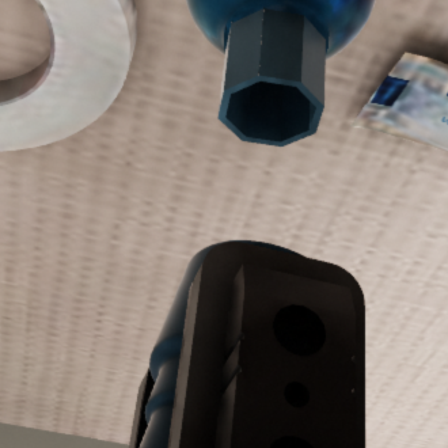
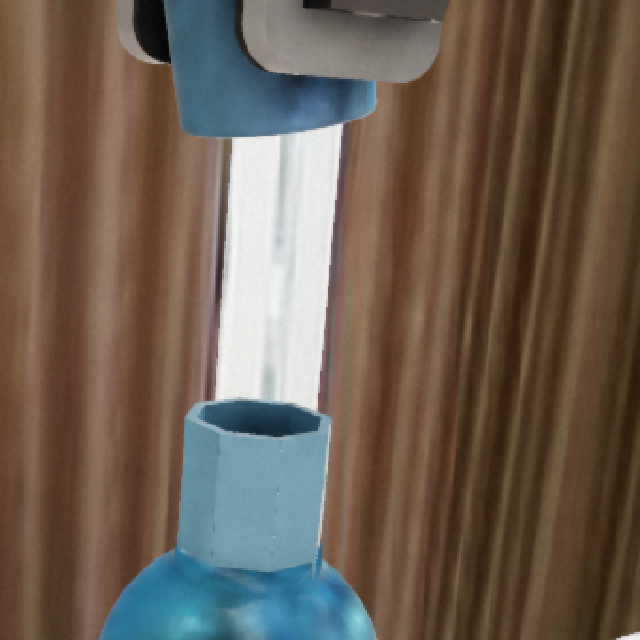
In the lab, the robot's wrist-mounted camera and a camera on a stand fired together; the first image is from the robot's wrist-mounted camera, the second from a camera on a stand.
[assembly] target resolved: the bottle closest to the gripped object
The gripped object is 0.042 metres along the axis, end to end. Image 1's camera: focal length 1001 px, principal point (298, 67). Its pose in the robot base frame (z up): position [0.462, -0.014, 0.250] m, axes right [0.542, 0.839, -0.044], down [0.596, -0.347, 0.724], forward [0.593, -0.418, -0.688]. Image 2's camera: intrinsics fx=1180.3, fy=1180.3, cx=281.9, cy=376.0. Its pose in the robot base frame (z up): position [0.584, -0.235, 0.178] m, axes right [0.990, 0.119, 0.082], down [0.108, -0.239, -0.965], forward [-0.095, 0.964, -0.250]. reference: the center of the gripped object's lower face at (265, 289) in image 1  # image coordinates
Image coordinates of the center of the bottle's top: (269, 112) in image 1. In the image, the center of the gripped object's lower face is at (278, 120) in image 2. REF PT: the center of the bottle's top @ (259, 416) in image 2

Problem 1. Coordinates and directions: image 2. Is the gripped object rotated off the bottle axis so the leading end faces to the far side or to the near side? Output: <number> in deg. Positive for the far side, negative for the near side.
6

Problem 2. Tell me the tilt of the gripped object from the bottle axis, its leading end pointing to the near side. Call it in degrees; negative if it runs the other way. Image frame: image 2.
-6
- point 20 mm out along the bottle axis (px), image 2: (272, 259)
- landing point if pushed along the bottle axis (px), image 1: (279, 105)
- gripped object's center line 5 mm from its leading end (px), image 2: (274, 77)

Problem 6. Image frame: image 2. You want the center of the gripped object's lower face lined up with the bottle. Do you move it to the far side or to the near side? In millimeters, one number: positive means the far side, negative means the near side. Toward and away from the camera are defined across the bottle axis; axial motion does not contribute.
-2.6

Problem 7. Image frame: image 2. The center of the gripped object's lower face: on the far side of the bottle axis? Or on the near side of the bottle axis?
far side
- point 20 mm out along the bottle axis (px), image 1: (262, 206)

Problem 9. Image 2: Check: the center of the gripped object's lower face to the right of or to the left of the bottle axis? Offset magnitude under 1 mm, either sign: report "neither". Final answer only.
neither

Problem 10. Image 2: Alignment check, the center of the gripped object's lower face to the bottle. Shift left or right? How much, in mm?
0.5 mm right
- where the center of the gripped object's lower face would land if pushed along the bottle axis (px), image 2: (255, 410)

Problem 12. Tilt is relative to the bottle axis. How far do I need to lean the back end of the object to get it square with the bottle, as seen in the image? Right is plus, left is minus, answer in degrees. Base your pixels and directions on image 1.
12°

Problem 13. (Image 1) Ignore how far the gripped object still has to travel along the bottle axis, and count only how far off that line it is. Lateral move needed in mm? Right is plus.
-1.6 mm

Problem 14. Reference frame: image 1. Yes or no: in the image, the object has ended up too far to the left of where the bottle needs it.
No
